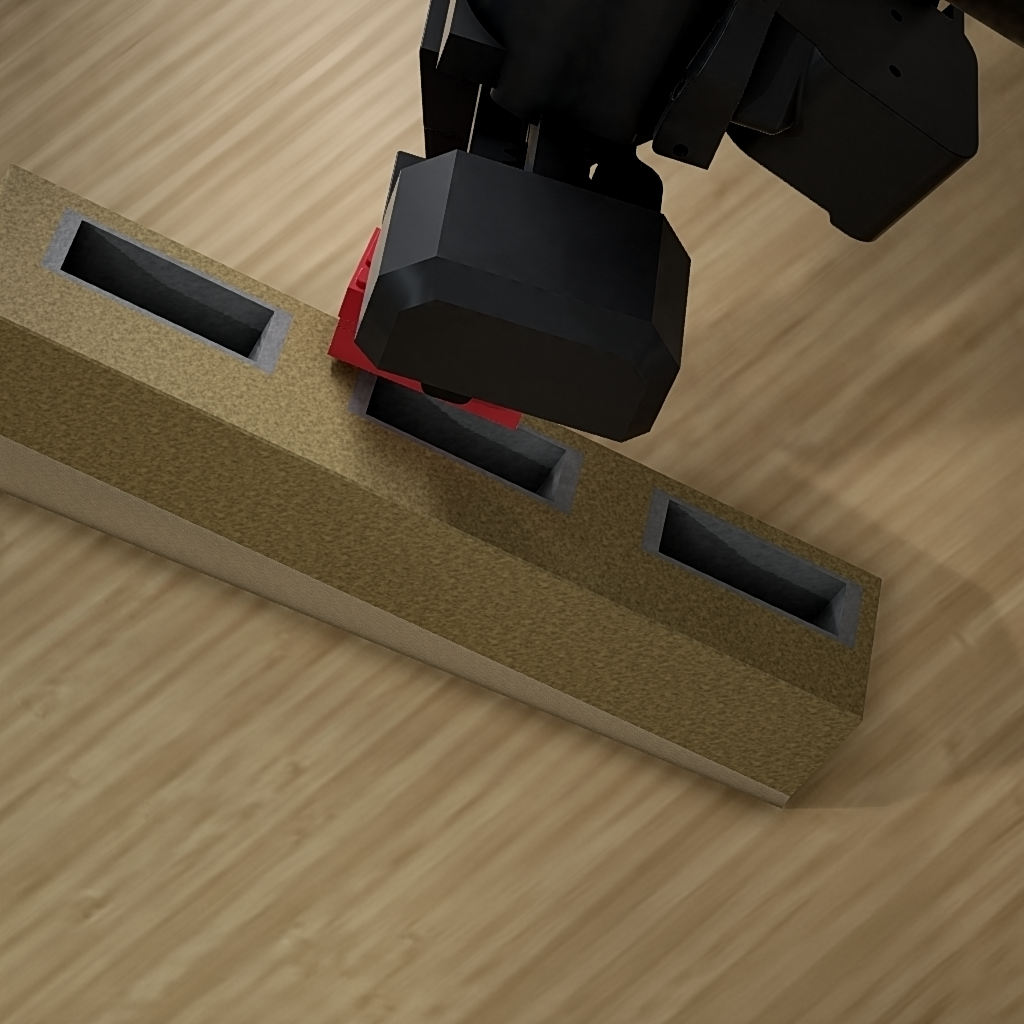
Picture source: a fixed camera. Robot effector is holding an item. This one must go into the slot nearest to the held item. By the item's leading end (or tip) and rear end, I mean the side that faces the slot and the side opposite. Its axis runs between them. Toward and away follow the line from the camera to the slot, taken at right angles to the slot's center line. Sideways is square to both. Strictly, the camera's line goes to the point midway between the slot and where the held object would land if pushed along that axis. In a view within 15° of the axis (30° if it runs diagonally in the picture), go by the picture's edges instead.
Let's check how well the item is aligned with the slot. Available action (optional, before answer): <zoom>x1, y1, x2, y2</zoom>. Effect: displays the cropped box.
<zoom>230, 180, 720, 670</zoom>
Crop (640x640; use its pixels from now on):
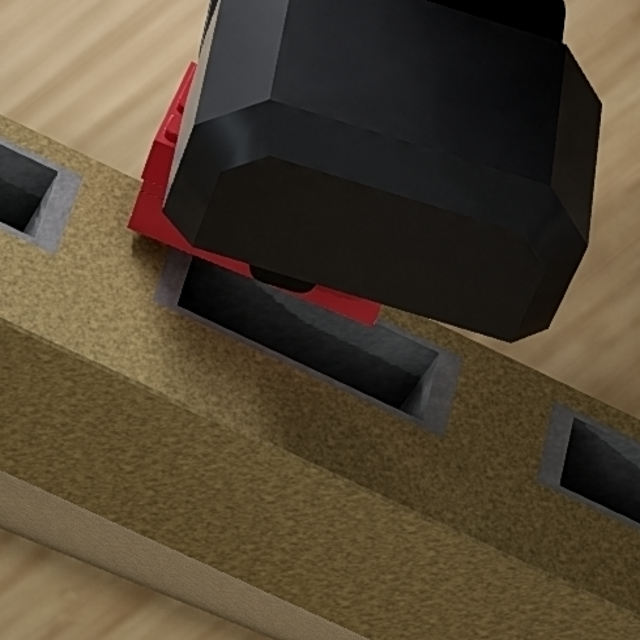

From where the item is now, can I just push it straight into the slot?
Not yet. Swing the item's rear end 9 deg right, pivoting on its leading end. Twist it 5 deg counterclockwise, as seen from its rear end. Move the item 15.5 mm right and 2.9 mm to the near side. Then push it straight in.

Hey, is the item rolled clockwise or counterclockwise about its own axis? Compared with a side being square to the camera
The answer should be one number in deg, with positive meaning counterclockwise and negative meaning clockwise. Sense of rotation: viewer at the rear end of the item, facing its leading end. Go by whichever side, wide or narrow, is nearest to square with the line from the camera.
-1

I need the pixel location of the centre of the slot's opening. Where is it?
[310, 329]

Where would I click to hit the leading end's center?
[261, 251]

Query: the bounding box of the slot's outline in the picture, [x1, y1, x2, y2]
[177, 238, 439, 421]

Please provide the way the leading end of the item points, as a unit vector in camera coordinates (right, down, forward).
[-0.29, 0.67, 0.69]

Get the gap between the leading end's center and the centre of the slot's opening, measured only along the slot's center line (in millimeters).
6.7 mm

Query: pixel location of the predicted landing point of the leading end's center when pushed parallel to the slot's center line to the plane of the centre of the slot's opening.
[246, 273]
